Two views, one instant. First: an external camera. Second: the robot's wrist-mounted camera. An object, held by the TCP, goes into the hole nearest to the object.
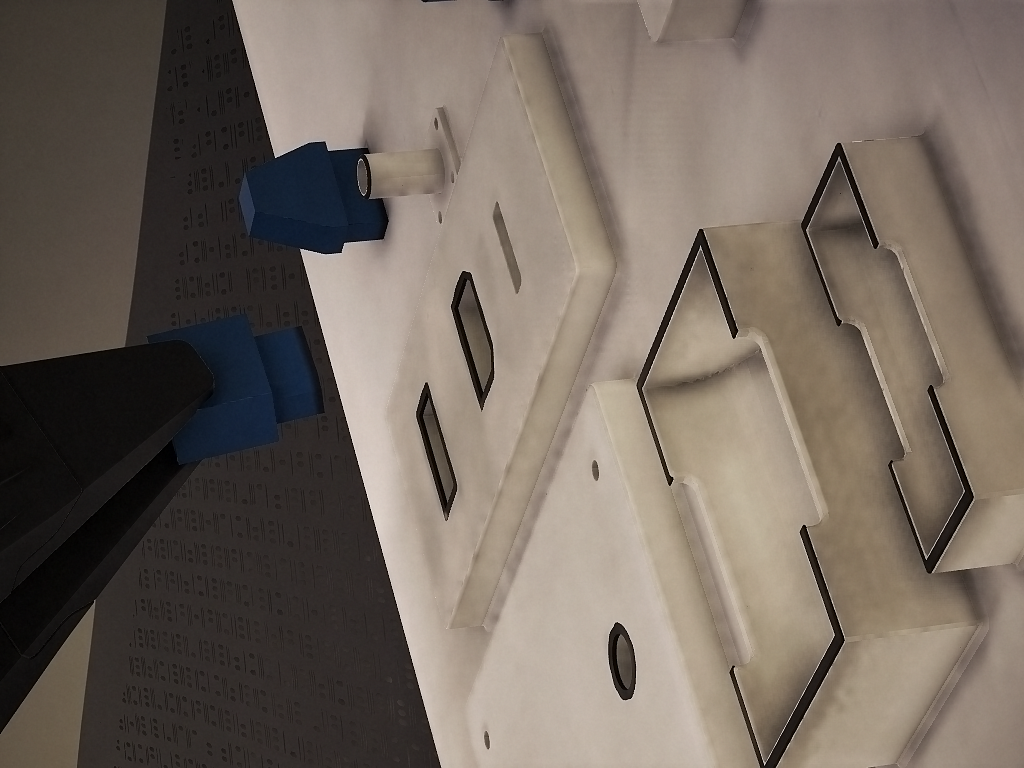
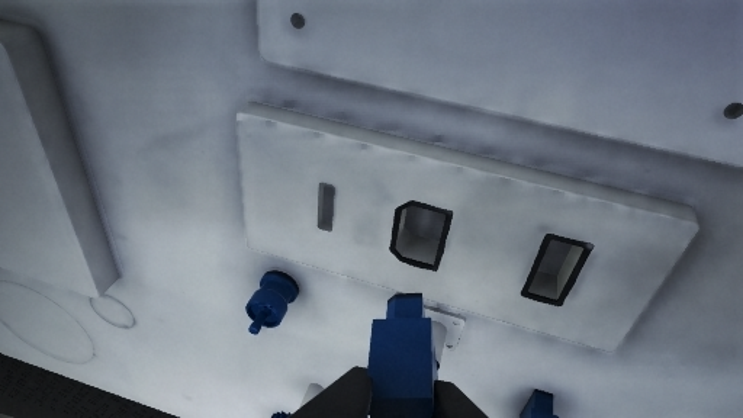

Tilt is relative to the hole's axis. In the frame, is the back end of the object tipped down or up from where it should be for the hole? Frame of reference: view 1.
down
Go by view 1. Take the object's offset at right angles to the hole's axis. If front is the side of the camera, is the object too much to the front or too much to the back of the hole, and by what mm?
Too much to the back, 2.8 mm.
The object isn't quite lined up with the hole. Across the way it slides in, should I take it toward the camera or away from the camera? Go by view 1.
toward
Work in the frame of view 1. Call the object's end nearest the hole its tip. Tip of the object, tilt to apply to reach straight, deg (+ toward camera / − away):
-9.0°
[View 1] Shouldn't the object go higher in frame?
Yes
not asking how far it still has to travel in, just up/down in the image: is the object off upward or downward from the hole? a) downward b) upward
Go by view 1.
a
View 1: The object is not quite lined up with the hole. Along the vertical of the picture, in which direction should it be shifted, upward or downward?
Upward
